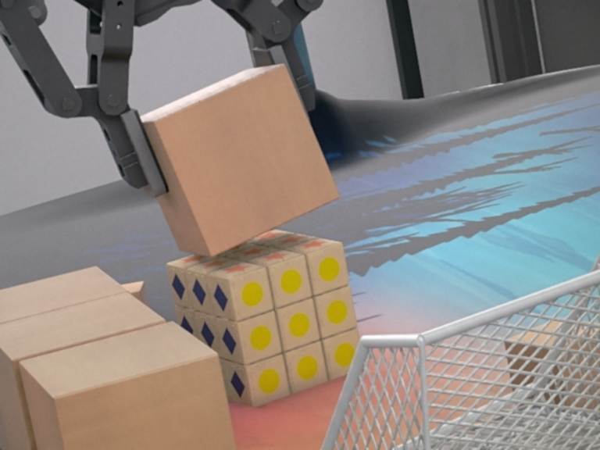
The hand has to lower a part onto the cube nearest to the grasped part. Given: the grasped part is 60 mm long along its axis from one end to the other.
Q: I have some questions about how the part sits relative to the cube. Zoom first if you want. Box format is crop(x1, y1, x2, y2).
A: crop(60, 30, 430, 400)
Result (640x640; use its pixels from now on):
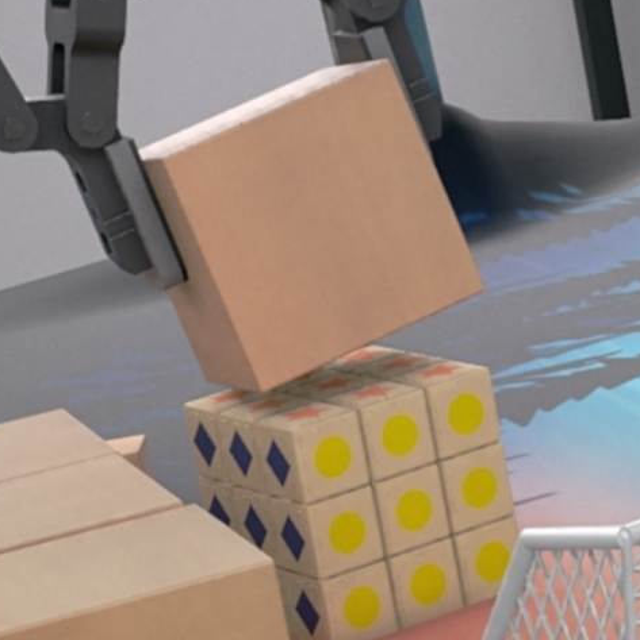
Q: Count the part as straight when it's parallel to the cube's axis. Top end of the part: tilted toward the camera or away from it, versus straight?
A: Away
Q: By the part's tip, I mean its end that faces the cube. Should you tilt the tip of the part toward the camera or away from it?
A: away
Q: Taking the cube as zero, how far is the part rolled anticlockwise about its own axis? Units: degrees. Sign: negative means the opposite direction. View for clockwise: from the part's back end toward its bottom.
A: -13.3
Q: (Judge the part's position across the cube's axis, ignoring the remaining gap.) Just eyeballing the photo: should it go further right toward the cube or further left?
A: It should go further left.
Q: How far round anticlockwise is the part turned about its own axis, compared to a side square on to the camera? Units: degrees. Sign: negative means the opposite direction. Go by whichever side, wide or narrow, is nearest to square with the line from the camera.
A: 12.8
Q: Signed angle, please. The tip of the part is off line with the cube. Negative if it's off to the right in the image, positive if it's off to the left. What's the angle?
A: -12.2°
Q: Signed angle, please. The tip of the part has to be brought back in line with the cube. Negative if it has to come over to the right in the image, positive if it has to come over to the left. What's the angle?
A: 12.2°
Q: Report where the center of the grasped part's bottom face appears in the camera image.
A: (343, 337)
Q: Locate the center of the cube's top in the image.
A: (333, 384)
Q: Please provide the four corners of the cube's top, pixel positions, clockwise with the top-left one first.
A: (180, 402), (373, 342), (491, 364), (290, 428)
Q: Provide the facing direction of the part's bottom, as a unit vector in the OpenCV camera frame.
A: [0.39, 0.91, 0.14]
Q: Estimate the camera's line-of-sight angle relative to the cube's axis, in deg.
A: 77.2°
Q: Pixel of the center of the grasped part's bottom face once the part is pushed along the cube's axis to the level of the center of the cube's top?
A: (351, 380)
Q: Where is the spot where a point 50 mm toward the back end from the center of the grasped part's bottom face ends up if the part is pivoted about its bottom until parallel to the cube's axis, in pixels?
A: (305, 137)
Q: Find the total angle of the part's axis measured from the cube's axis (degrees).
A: 12.9°
